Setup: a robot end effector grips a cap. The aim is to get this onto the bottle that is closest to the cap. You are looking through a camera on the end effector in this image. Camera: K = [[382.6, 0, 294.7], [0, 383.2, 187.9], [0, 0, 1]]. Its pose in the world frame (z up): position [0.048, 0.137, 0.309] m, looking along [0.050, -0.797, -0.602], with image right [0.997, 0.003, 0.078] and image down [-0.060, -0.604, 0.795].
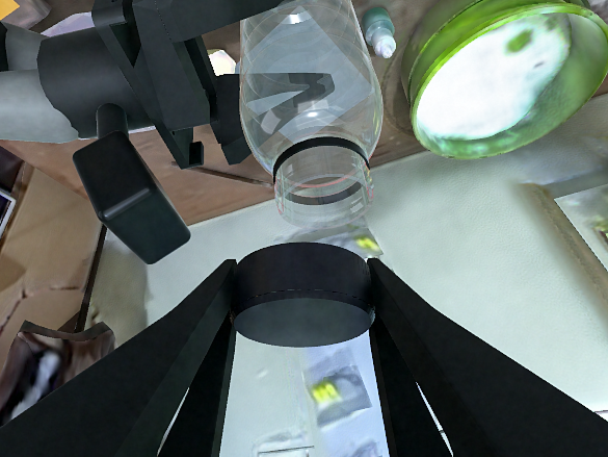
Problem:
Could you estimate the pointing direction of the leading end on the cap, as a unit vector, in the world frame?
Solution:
[0.07, -0.03, -1.00]

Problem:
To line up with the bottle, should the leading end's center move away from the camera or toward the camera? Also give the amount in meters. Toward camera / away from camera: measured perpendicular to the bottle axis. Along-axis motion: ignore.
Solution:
0.018 m away

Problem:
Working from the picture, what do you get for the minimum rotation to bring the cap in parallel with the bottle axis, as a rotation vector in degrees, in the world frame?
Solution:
[2, 4, 0]

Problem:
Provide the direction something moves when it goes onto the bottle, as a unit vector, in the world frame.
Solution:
[0.00, 0.00, -1.00]

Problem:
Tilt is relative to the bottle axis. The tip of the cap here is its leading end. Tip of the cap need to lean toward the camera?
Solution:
Yes

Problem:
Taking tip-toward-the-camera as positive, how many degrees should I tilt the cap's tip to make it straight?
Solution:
2 degrees

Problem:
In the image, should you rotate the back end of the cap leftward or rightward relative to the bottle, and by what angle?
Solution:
Rightward, 4°

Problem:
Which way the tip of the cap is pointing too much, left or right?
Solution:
It points too much to the right.

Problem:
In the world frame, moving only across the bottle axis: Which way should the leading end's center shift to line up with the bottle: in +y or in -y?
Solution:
-y
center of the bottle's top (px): (325, 204)
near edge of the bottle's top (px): (323, 174)
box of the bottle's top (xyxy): [277, 174, 373, 229]
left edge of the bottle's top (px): (277, 210)
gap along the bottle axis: 0.036 m
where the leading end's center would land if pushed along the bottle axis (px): (292, 178)
